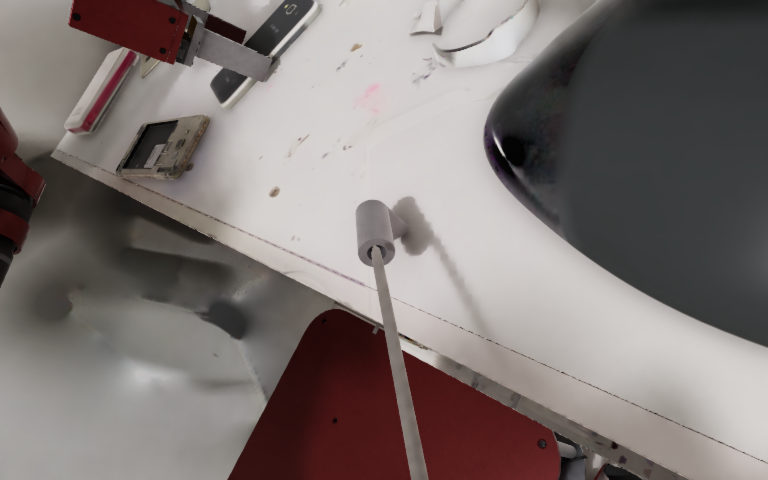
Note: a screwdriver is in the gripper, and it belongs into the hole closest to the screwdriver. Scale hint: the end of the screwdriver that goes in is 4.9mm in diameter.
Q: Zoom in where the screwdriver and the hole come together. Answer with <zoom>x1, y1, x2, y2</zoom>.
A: <zoom>310, 190, 420, 300</zoom>
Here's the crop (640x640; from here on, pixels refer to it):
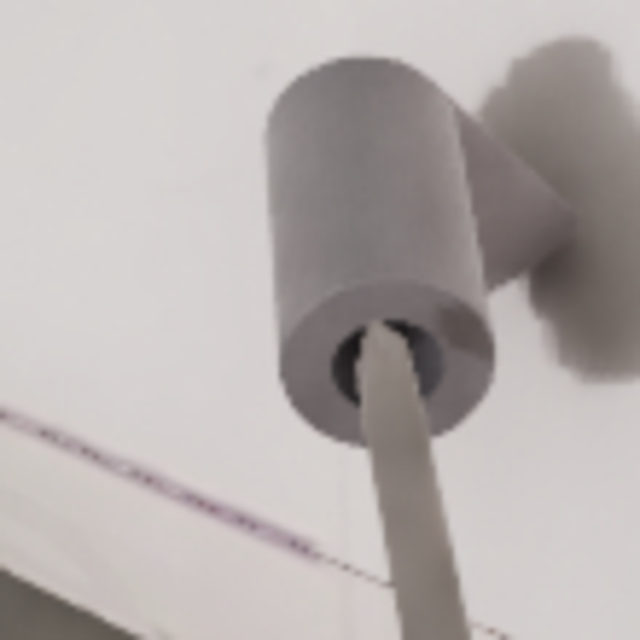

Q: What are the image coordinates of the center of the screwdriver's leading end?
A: (375, 322)

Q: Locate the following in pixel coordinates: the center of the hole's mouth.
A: (388, 366)

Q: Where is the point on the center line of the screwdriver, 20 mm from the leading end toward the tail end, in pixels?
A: (408, 495)

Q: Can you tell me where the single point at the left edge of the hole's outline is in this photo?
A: (331, 373)

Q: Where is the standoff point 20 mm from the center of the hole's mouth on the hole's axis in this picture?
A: (408, 524)

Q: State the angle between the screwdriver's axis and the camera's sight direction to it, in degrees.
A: 41°

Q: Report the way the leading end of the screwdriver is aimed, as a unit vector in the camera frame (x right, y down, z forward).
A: [-0.14, -0.63, 0.76]

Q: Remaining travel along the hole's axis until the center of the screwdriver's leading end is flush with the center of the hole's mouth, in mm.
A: 5.8 mm

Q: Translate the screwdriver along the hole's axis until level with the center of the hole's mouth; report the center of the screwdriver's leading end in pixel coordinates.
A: (370, 280)

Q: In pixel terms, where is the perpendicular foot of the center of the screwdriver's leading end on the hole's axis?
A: (393, 409)

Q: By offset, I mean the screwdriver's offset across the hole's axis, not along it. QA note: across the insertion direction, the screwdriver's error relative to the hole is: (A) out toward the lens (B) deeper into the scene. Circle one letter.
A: A

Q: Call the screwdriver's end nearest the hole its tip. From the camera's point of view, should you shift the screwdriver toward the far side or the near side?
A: The far side

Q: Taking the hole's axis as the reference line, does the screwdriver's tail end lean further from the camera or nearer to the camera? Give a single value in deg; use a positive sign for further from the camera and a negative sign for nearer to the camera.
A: 3

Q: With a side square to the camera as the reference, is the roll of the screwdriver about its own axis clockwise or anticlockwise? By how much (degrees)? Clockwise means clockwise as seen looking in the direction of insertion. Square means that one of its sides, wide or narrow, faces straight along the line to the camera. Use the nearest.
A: Unclear from this view: somewhere between 40° clockwise and 10° clockwise. A closer look or another angle would help.
